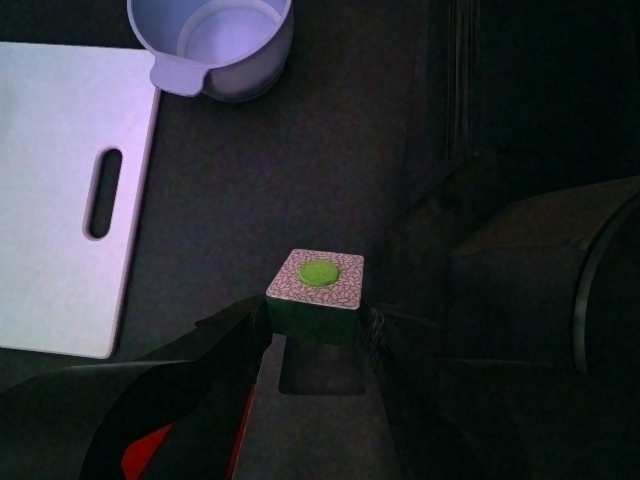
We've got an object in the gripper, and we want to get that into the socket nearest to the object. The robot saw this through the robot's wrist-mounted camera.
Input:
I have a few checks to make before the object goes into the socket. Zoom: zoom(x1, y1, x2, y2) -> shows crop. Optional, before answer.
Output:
zoom(190, 260, 400, 470)
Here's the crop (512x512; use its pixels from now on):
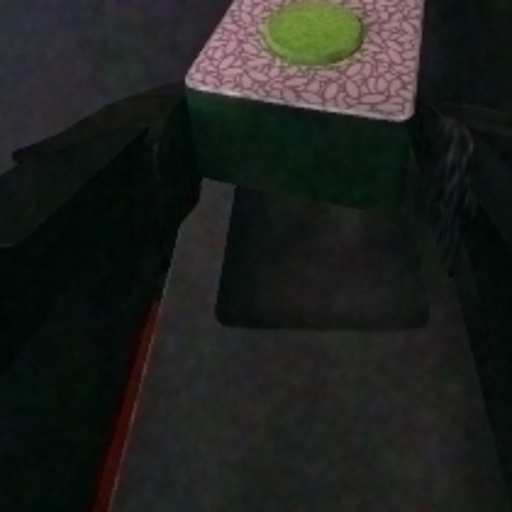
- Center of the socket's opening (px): [322, 225]
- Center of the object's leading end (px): [318, 118]
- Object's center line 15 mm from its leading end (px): [317, 59]
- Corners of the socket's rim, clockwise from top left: [241, 148], [404, 148], [434, 330], [211, 329]
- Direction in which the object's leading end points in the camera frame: [0.01, 0.89, 0.47]
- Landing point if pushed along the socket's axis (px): [320, 211]
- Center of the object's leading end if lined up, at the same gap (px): [320, 131]
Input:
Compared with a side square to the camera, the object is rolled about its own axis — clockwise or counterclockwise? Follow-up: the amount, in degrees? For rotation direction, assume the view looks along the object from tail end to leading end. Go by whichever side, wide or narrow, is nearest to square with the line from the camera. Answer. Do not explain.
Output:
12° clockwise
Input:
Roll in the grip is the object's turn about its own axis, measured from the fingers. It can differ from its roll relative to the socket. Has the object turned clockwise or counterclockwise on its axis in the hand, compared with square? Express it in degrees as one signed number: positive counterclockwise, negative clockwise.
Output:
-12
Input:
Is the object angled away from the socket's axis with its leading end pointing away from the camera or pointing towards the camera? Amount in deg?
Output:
1° towards
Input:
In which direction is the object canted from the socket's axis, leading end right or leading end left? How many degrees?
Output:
1° left
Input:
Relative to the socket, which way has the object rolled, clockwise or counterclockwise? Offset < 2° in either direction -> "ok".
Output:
Clockwise
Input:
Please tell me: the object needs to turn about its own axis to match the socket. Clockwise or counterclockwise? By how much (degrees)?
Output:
11° counterclockwise
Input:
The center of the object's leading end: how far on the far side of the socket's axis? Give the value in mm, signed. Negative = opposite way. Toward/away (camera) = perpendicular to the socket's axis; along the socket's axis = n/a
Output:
+3.3
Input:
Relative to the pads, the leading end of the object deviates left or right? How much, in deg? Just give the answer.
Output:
0°
